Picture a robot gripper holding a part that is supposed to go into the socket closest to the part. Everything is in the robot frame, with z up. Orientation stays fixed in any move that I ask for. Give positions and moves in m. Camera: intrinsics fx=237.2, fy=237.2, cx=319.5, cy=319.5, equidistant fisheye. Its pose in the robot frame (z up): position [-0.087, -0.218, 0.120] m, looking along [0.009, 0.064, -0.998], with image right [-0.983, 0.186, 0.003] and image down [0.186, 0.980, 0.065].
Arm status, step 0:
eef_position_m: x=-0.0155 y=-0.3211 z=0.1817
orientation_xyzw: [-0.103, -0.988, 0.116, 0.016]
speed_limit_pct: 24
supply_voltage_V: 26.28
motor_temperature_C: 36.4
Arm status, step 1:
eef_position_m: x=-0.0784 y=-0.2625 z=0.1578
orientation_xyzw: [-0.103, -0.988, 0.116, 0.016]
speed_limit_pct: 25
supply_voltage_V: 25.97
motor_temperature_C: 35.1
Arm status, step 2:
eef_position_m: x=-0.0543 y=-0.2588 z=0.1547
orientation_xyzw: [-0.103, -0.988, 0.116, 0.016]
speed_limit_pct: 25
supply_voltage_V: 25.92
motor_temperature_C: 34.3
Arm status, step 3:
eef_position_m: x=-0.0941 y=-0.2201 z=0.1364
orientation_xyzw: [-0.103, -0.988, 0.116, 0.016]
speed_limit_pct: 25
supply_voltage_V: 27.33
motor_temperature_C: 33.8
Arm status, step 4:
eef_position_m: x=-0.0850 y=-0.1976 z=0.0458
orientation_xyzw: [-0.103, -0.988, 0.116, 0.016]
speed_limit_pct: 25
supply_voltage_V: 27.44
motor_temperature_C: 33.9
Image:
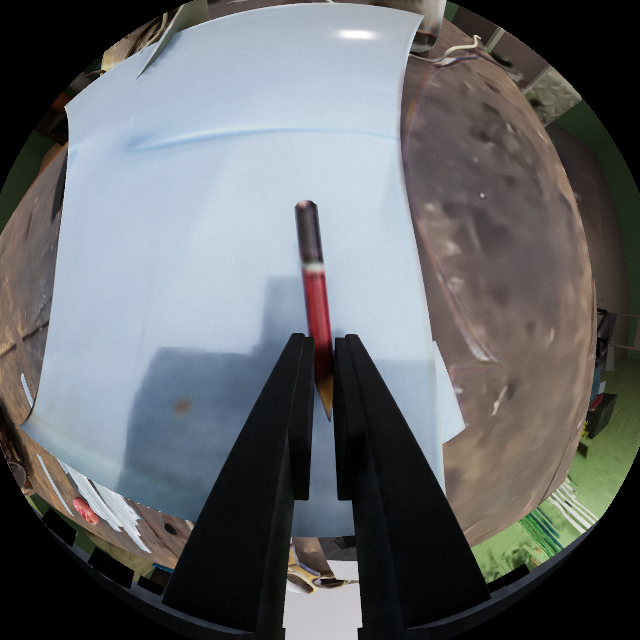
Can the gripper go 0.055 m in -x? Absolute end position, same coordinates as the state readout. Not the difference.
x=-0.1400 y=-0.1976 z=0.0458
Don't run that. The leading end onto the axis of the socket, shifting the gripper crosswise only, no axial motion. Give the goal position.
x=-0.0791 y=-0.1974 z=0.0432
